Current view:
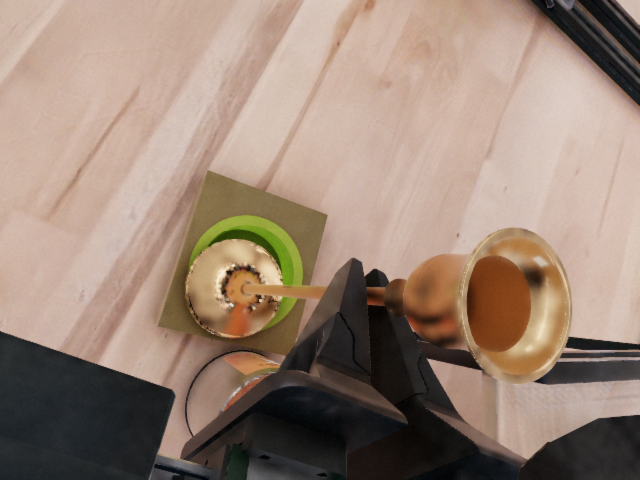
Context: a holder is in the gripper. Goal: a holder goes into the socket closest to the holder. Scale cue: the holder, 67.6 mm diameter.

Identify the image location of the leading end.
x=235, y=288

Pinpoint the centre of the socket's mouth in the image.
x=248, y=273

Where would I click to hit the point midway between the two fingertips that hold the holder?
x=356, y=273

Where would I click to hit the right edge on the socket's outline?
x=293, y=273

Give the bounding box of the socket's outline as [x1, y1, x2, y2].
[198, 225, 293, 322]

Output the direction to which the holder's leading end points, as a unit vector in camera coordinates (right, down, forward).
[-0.42, 0.08, 0.90]

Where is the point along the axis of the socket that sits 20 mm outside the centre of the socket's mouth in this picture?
x=256, y=272

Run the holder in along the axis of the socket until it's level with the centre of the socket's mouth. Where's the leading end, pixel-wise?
x=234, y=288

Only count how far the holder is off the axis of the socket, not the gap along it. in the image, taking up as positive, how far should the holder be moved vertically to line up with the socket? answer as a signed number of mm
+10.2 mm

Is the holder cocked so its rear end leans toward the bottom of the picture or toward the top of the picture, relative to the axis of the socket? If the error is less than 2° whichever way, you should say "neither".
neither

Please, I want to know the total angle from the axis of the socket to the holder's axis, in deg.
1°
